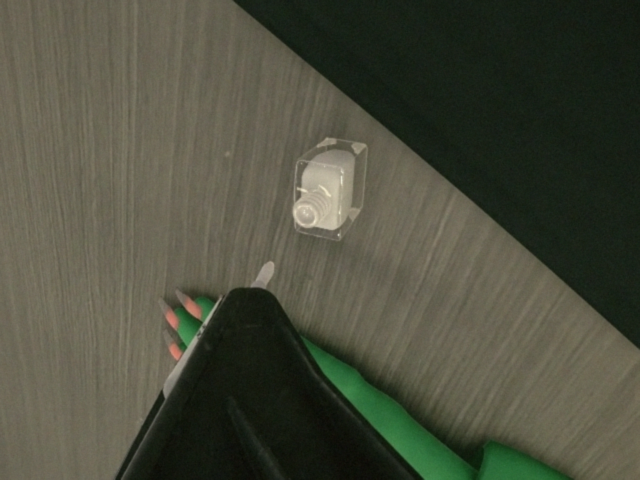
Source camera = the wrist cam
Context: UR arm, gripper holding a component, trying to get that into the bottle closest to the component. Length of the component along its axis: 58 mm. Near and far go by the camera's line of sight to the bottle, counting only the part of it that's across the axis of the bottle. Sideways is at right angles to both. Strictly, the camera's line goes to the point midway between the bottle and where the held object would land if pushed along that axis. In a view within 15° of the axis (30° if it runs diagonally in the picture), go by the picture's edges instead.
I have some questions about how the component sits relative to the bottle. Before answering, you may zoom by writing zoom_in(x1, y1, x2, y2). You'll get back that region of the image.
zoom_in(210, 180, 340, 310)
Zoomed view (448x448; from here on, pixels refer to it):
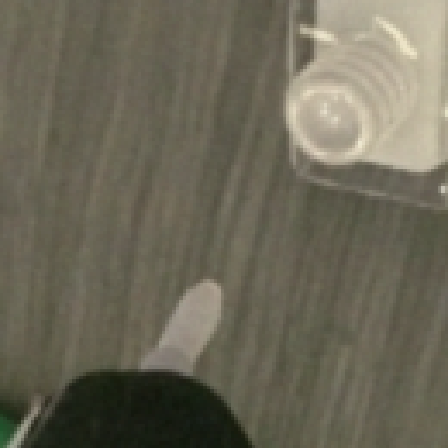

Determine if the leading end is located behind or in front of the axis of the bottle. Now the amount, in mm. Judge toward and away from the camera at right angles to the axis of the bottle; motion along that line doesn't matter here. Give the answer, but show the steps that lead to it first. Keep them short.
Leading end at [211, 291], bottle at [327, 123]
Gap along the axis ≈ 31.3 mm
Pushed straight in, it lands at [343, 147]
Its miss has a component of 6.7 px away from the viewer
Scale that way ≈ 7.62 px/mm
Offset = 6.7 / 7.62 = 0.9 mm
Answer: behind, 0.9 mm

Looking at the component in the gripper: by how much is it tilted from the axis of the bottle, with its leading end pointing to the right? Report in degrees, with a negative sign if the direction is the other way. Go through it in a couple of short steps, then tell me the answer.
Leading end at [211, 291]
10 mm back along its center line: [176, 352]
If it were straight, that would be at [159, 347]
The difference has a component of 16.0 px to the right
At about 11.34 px/mm, that's 16.0 / 11.34 = 1.4 mm
Its back end leans asin(1.4 / 10) = 8° that way, so its leading end points to the left
Answer: -8

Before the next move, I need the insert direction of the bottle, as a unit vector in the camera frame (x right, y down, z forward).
[0.38, -0.45, 0.81]

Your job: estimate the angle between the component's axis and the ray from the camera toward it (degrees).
38°

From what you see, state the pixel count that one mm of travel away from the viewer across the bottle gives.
7.6

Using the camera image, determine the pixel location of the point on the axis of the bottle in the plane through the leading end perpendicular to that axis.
[192, 264]
